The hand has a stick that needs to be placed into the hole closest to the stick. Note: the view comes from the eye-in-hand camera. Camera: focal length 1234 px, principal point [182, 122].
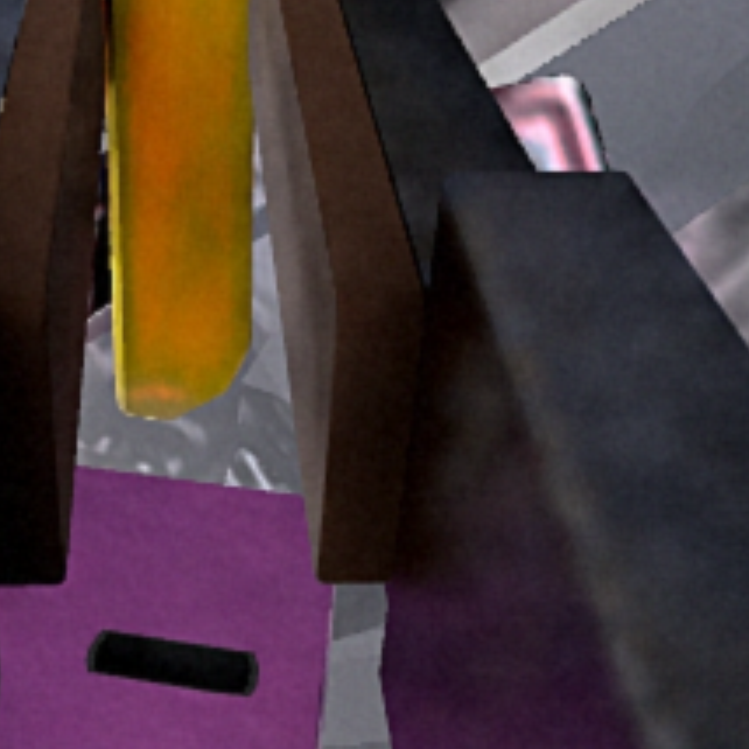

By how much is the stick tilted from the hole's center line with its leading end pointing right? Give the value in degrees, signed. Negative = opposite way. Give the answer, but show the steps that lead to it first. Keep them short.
Leading end at [182, 415]
30 mm back along its center line: [179, 108]
If it were straight, that would be at [174, 114]
The difference has a component of 5.9 px right
At about 13.84 px/mm, that's 5.9 / 13.84 = 0.4 mm
Its back end leans asin(0.4 / 30) = 1° that way, so its leading end points left
So: -1
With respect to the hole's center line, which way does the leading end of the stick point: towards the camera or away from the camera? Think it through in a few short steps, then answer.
If it were straight, the stick would be seen about 45° from end-on
It's seen about 46° from end-on
Its back end leans 46 - 45 = 1° away from the camera, so its leading end points towards the camera
So: towards
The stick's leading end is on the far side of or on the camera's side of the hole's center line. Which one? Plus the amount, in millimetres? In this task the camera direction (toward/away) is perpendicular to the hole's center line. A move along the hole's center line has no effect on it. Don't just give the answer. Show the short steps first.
Leading end at [182, 415], hole at [172, 663]
Gap along the axis ≈ 28.6 mm
Pushed straight in, it lands at [187, 627]
Its miss has a component of 34.9 px away from the camera
Scale that way ≈ 9.28 px/mm
Offset = 34.9 / 9.28 = 3.8 mm
So: far side, 3.8 mm
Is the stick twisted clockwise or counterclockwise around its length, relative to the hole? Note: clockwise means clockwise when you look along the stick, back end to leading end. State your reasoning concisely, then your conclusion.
Across its leading end, its midline runs from [139, 428] to [223, 402]
Matched to the hole, that would run from [137, 409] to [227, 421]
So it's rolled about 34° counterclockwise
So: counterclockwise
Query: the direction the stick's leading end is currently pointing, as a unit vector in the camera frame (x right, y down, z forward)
[0.01, 0.86, 0.51]
